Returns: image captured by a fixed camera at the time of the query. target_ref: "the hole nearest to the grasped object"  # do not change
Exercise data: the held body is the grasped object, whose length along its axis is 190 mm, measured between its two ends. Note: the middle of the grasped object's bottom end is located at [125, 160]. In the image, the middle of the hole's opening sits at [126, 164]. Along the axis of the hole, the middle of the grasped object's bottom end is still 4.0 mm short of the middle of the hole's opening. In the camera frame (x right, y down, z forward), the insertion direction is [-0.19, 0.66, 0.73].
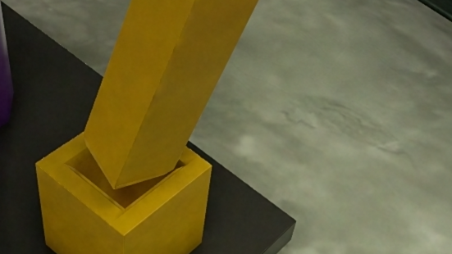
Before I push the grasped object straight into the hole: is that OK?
No. Tilt the grasped object's top 15° left, pivoting on its leading end. Twist it 15° counterclockwise, as seen from its top. Shift the grasped object 2.2 mm away from the camera. Then push it straight in.
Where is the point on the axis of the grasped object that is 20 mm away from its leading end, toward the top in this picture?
[153, 95]
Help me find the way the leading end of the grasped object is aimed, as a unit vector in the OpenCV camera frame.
[-0.43, 0.63, 0.65]
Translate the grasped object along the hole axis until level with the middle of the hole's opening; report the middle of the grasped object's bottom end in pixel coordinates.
[125, 172]
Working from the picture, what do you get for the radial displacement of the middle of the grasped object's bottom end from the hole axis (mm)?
2.2 mm
